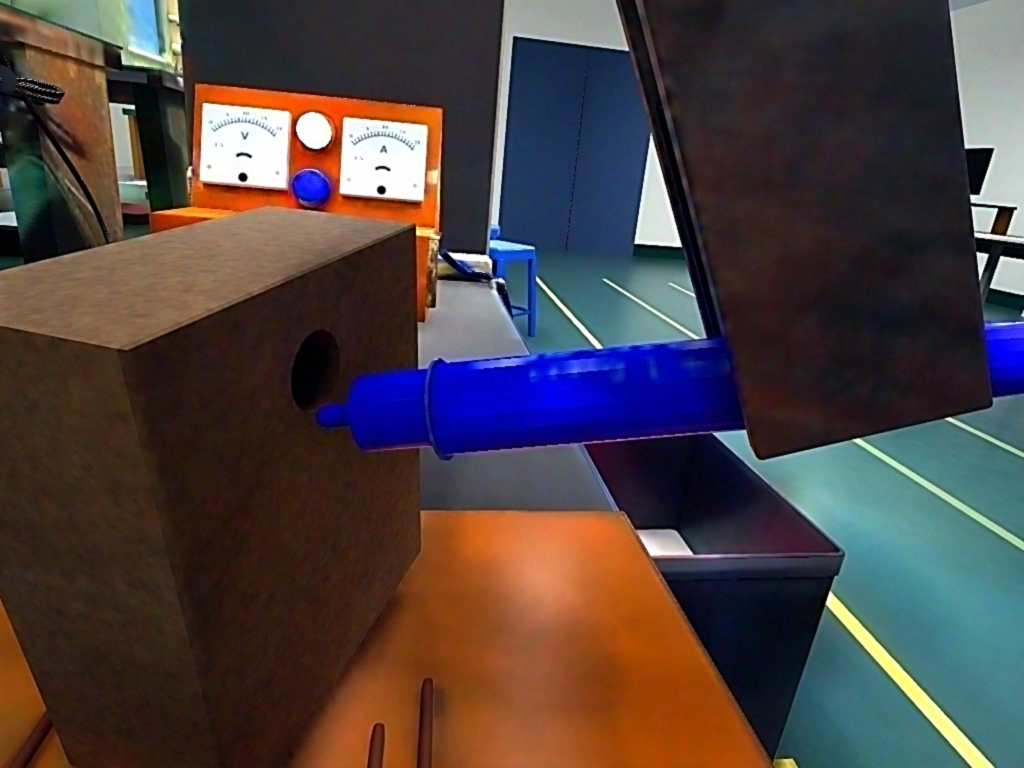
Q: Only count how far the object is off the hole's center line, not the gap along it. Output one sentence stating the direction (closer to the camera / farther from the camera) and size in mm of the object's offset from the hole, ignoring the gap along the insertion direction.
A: The object is 4.9 mm closer to the camera.

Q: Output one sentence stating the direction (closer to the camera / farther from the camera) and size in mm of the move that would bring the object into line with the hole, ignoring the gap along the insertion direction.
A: Move it 4.9 mm farther from the camera.

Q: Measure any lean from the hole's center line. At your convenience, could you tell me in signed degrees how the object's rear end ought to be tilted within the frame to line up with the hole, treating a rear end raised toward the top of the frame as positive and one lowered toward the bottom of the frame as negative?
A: -16°

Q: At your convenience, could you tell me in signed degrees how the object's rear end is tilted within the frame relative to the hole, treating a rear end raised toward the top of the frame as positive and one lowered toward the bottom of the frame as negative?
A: +16°

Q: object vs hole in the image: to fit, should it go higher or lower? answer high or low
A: high
